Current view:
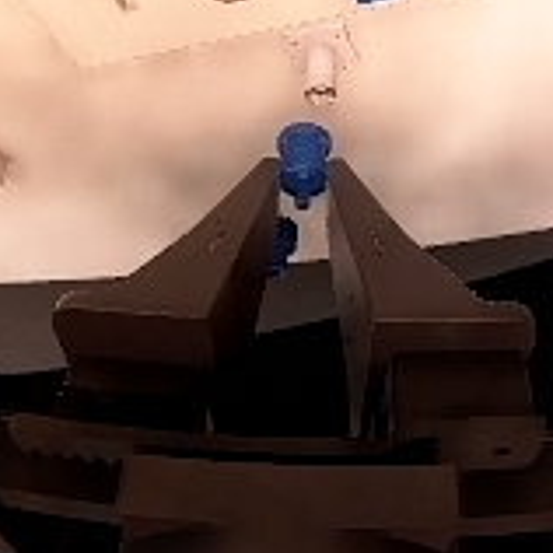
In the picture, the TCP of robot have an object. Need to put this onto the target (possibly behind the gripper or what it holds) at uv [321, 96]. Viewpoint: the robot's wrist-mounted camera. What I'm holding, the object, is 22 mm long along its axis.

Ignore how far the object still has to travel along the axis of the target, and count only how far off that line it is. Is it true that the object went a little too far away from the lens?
Yes
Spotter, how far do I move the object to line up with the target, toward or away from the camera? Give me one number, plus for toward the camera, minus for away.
+3.9 mm
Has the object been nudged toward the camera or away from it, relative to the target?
Away from it
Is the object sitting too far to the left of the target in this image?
Yes
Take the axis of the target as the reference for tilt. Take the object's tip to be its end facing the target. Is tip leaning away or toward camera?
away
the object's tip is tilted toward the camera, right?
no
